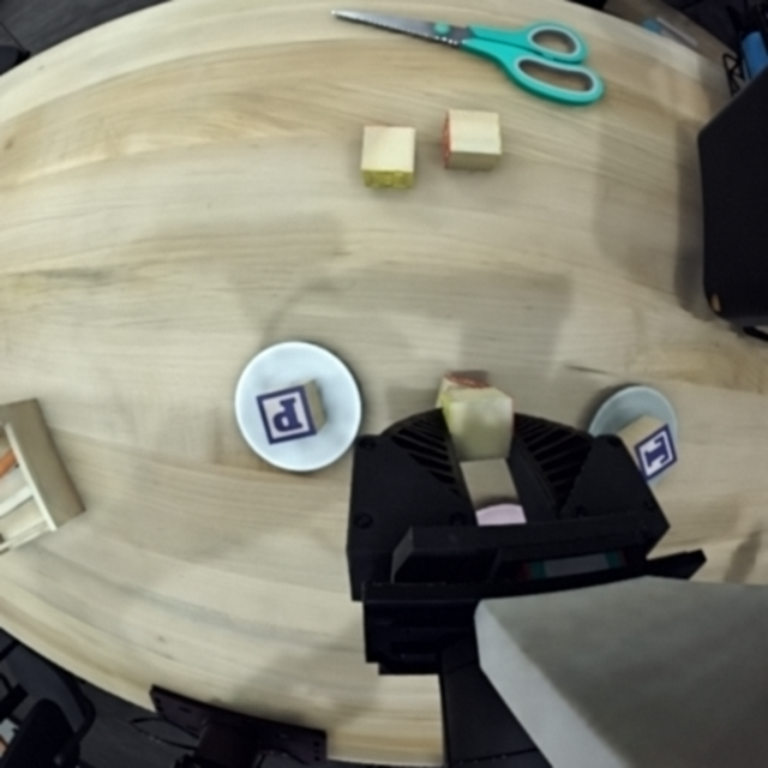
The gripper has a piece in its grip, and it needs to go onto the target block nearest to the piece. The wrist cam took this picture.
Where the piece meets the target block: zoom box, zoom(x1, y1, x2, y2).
zoom(390, 360, 510, 480)
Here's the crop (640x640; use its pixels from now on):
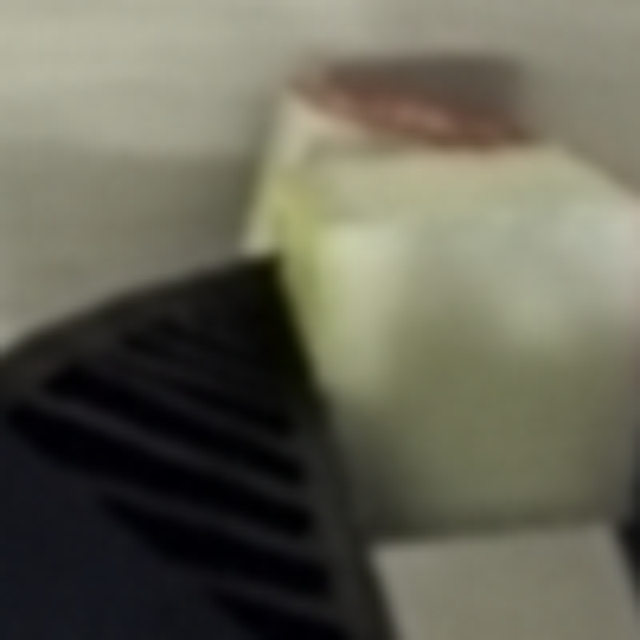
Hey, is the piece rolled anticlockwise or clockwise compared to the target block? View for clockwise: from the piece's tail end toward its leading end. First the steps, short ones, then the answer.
Across its leading end, its midline runs from (273, 310) to (568, 286)
Matched to the target block, that would run from (277, 268) to (562, 327)
So it's rolled about 16° anticlockwise
So: anticlockwise
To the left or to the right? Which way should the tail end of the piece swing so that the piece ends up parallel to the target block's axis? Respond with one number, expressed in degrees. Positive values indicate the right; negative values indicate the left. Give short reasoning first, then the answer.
Leading end at (422, 298)
20 mm back along its center line: (469, 352)
If it were straight, that would be at (459, 344)
The difference has a component of 10.6 px to the right
At about 10.85 px/mm, that's 10.6 / 10.85 = 1.0 mm
Its tail end leans asin(1.0 / 20) = 3° that way, so its leading end points to the left
So: -3
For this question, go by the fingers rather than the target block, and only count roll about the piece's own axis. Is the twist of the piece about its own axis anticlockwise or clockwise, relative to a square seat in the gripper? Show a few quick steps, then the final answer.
Across its leading end, its midline runs from (273, 310) to (568, 286)
Square in the fingers, that would run from (273, 296) to (567, 300)
So it's rolled about 5° anticlockwise
So: anticlockwise
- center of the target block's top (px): (415, 278)
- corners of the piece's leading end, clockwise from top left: (267, 165), (566, 144), (568, 424), (277, 450)
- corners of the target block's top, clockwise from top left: (314, 104), (585, 167), (510, 446), (243, 389)
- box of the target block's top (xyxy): [243, 104, 585, 446]
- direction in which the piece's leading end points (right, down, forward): [-0.01, -0.17, 0.99]
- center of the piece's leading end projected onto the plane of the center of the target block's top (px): (408, 280)
